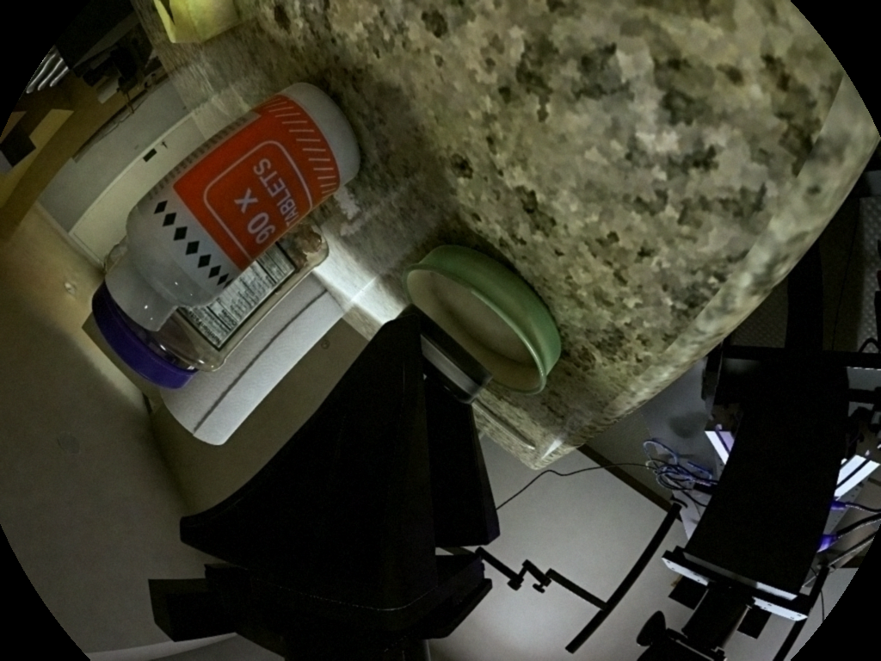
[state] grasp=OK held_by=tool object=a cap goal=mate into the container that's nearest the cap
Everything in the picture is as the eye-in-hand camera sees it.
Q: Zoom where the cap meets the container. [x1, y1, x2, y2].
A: [280, 130, 590, 440]
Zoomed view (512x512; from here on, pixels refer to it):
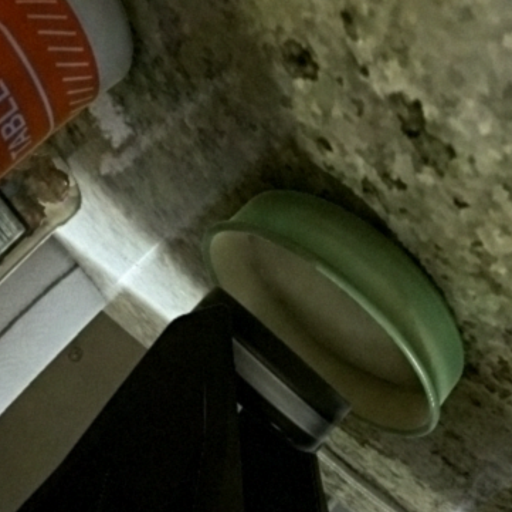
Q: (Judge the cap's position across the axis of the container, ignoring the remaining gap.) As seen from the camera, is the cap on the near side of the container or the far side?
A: near
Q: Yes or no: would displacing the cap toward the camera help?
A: No
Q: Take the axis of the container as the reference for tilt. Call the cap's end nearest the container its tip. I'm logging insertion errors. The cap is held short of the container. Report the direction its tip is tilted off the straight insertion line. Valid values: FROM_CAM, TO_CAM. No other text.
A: TO_CAM
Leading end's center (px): (284, 345)
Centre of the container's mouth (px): (310, 341)
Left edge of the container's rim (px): (206, 249)
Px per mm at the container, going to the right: 4.0
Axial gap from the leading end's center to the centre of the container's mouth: 9 mm
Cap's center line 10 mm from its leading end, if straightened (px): (255, 378)
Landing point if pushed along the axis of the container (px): (310, 316)
